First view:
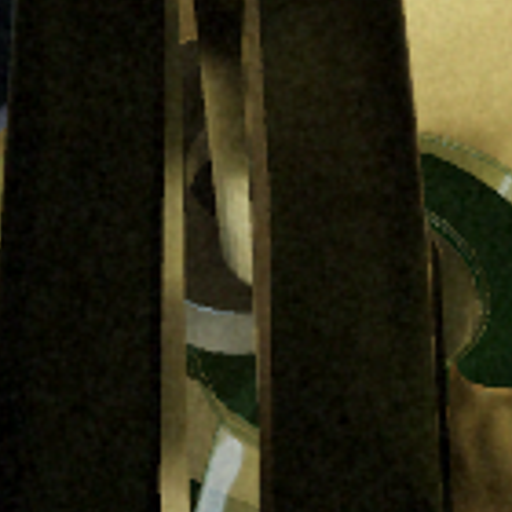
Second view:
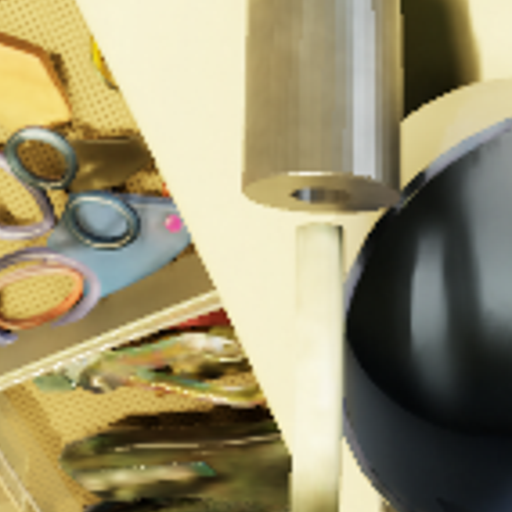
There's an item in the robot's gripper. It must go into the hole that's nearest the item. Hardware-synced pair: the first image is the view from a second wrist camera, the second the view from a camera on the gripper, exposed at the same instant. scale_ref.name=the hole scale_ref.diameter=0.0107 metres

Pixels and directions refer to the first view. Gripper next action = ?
Shift the item 1.8 mm left and 8.3 mm up in the image. Then slide it straight in.
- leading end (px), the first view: (266, 244)
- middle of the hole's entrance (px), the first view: (244, 168)
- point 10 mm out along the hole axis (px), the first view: (246, 146)
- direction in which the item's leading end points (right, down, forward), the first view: [0.02, 0.27, 0.96]
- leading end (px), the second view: (319, 226)
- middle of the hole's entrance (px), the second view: (321, 195)
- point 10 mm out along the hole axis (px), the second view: (320, 251)
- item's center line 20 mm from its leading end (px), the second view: (318, 347)
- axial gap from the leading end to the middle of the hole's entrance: 7.5 mm
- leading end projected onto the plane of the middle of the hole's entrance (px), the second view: (320, 182)
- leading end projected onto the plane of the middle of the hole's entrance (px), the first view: (264, 257)
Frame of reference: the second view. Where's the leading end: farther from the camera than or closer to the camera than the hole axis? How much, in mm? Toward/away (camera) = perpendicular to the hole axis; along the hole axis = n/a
8.5 mm closer
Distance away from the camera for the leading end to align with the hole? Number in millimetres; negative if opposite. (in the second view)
8.5
